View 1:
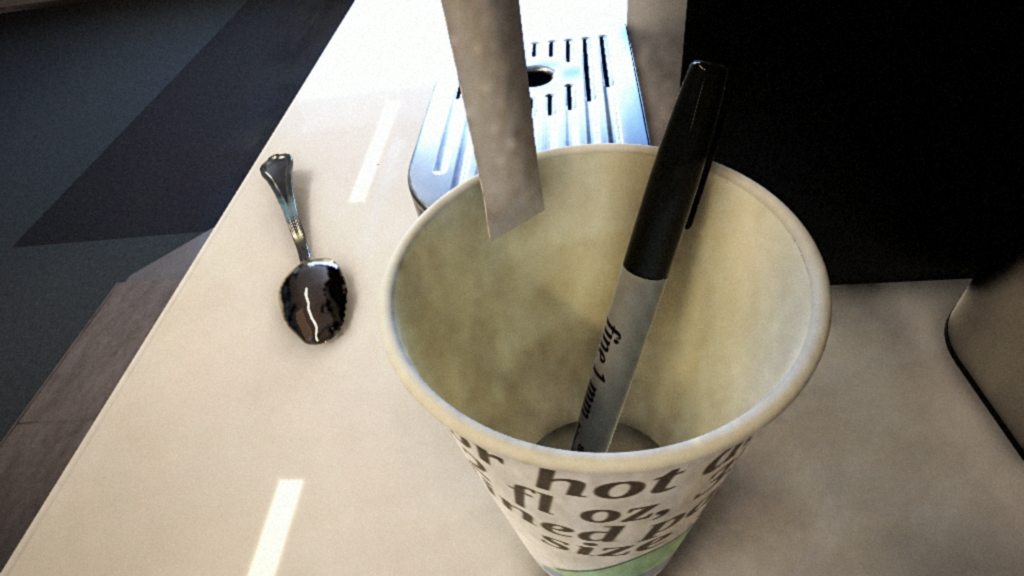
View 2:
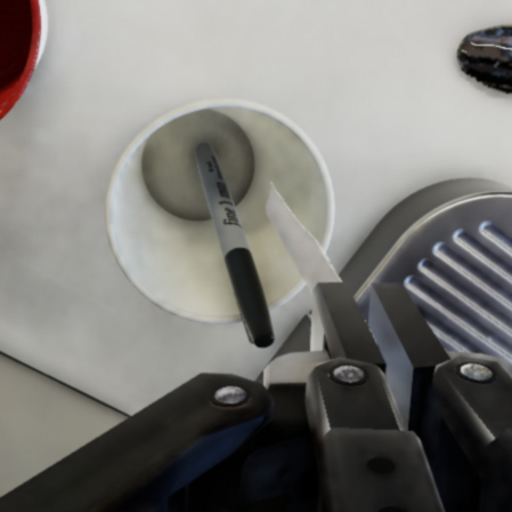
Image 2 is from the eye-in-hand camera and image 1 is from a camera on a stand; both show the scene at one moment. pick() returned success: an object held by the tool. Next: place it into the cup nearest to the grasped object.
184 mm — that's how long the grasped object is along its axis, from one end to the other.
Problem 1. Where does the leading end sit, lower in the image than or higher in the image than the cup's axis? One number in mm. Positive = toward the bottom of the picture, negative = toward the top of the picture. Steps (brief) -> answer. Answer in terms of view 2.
Leading end at (271, 201), cup at (221, 216)
Gap along the axis ≈ 0.9 mm
Pushed straight in, it lands at (270, 200)
Its miss has a component of 15.2 px toward the top of the picture
Scale that way ≈ 2.55 px/mm
Offset = 15.2 / 2.55 = 6.0 mm
Answer: -6.0
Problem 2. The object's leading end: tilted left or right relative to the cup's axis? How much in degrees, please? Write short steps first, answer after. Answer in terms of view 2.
Leading end at (271, 201)
50 mm back along its center line: (286, 227)
If it were straight, that would be at (297, 232)
The difference has a component of 10.4 px left
At about 3.03 px/mm, that's 10.4 / 3.03 = 3.4 mm
Its tail end leans asin(3.4 / 50) = 4° that way, so its leading end points right
Answer: 4° right
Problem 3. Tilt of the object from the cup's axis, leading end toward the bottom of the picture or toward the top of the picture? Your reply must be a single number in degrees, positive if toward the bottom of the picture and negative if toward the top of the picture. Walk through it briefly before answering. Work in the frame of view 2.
Leading end at (271, 201)
50 mm back along its center line: (286, 227)
If it were straight, that would be at (297, 232)
The difference has a component of 5.0 px toward the top of the picture
At about 2.99 px/mm, that's 5.0 / 2.99 = 1.7 mm
Its tail end leans asin(1.7 / 50) = 2° that way, so its leading end points toward the bottom of the picture
Answer: 2
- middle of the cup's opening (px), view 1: (592, 262)
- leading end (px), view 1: (517, 225)
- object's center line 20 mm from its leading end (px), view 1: (506, 151)
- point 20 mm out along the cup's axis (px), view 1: (589, 182)
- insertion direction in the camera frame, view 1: [0.13, 0.69, 0.71]
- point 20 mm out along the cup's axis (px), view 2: (227, 229)
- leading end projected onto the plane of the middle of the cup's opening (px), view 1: (518, 228)
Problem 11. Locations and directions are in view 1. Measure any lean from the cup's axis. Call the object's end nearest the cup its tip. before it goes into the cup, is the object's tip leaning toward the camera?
no
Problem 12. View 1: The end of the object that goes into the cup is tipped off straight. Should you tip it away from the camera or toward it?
toward
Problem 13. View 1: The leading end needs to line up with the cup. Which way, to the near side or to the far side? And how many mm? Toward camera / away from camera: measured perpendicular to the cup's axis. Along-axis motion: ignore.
13.4 mm to the near side
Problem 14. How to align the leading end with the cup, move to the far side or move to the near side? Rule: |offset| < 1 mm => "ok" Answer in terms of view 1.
near side
